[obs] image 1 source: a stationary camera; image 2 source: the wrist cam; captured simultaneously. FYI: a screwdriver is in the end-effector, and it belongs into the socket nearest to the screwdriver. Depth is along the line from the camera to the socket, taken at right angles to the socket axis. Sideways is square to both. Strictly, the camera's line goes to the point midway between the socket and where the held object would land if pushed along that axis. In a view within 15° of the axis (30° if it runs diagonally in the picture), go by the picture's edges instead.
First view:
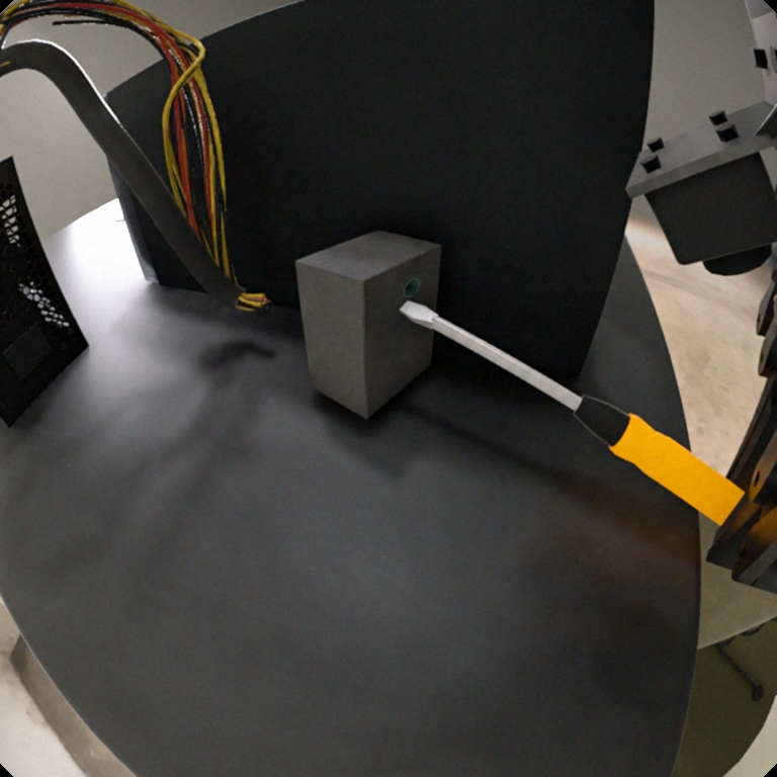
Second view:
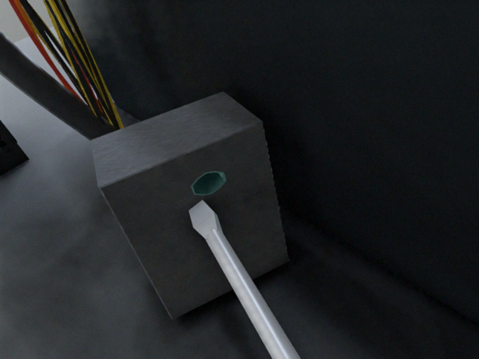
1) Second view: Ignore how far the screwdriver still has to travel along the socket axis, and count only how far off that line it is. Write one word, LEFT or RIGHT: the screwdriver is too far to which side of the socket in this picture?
LEFT
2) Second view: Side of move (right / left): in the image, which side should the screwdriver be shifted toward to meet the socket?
Right
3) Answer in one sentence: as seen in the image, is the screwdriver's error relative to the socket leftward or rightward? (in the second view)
Its error is leftward.
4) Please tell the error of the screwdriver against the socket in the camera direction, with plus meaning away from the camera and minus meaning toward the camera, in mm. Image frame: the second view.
+4.2 mm
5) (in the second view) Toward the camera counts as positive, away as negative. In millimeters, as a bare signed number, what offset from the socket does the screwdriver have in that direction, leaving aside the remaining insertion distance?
-4.2
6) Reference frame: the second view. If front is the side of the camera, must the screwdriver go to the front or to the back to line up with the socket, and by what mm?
To the front, 4.2 mm.
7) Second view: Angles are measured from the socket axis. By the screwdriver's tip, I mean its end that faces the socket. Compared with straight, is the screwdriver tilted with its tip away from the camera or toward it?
It's tilted with its tip toward the camera.
